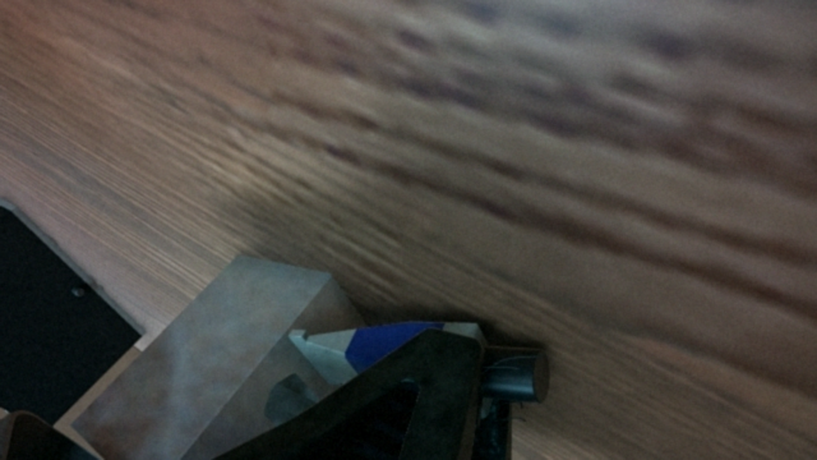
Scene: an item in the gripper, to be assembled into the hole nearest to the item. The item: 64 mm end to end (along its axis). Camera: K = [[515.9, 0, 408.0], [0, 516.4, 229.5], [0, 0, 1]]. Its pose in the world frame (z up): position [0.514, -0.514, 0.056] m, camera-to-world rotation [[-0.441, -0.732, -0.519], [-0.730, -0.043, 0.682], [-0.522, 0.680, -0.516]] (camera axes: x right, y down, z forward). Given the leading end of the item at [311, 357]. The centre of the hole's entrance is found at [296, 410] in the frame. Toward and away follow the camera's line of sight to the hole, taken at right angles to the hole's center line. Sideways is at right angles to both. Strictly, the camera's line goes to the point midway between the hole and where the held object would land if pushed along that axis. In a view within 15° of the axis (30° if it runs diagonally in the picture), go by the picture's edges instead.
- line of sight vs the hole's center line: 43 deg
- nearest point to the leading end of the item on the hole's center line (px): [301, 413]
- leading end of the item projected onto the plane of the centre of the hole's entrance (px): [305, 355]
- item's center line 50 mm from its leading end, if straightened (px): [461, 415]
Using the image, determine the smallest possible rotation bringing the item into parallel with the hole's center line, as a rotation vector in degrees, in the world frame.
[-13, 1, 0]
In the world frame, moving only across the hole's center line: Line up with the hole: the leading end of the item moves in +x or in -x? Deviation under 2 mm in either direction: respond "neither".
-x
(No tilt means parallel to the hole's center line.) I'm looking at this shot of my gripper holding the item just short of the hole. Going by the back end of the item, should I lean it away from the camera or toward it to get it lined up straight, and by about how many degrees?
Toward the camera, 4°
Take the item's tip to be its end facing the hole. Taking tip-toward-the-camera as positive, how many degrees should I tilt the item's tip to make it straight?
-4 degrees
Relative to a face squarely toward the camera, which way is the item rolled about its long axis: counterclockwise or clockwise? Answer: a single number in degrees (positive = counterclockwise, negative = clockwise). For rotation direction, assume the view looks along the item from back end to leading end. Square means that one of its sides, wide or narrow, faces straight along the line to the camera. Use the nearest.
-32
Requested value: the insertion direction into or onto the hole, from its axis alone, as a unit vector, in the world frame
[0.05, 1.00, 0.00]
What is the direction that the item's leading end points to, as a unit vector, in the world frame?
[0.05, 0.97, 0.22]
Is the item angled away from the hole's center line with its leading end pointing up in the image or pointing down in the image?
down
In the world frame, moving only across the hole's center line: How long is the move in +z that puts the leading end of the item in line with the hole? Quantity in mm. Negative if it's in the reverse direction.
11.7
